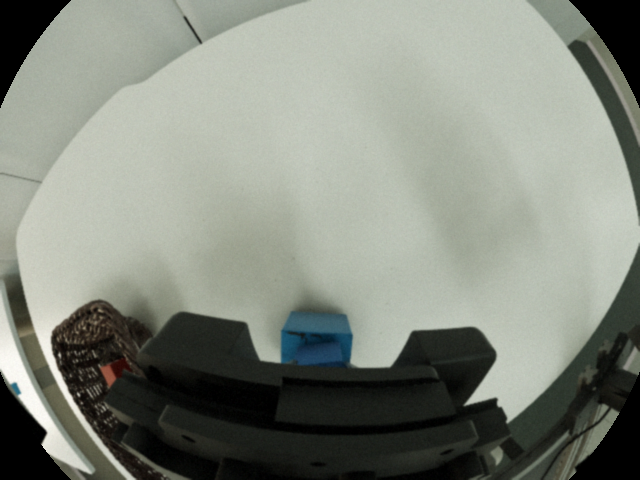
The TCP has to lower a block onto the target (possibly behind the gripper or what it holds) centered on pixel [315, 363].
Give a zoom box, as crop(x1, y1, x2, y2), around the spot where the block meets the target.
crop(230, 270, 410, 450)
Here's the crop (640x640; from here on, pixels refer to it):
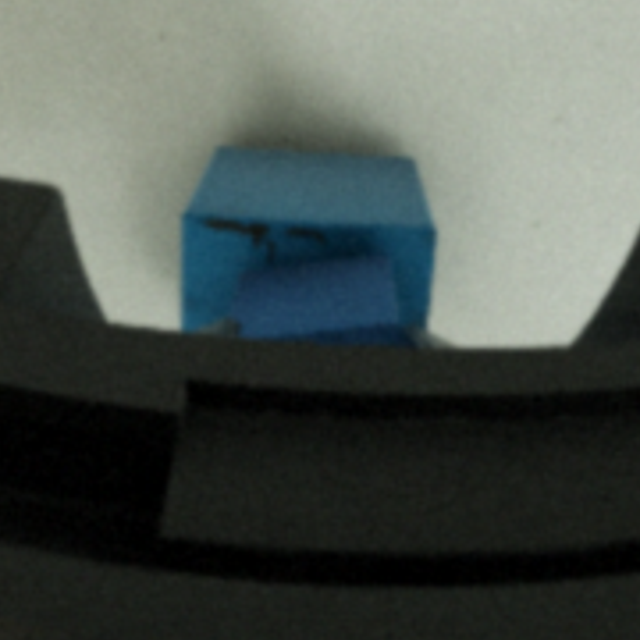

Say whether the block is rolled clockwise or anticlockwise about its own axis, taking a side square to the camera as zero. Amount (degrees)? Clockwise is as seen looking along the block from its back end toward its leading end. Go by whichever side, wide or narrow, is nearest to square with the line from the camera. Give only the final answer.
anticlockwise, 10°

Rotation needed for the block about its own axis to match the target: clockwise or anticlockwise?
clockwise

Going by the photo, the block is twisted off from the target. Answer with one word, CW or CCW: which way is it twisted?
CCW

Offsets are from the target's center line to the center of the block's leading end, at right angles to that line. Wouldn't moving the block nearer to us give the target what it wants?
No

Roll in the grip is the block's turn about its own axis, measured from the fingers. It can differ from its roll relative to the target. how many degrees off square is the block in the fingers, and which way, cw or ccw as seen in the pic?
12° ccw

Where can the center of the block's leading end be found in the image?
(324, 326)

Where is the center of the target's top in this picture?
(302, 333)

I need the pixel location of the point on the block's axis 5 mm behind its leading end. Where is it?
(323, 337)

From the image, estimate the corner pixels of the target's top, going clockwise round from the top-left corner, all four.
(180, 213), (439, 228), (415, 434), (179, 419)

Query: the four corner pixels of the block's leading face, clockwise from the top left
(239, 270), (388, 252), (405, 375), (264, 391)

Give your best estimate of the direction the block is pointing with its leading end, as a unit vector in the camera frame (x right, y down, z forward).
[0.02, 0.00, 1.00]

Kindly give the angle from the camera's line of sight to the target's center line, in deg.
29°

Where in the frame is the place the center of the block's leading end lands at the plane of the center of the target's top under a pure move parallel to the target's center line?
(324, 325)

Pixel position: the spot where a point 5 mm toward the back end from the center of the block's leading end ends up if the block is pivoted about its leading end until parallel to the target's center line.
(324, 337)
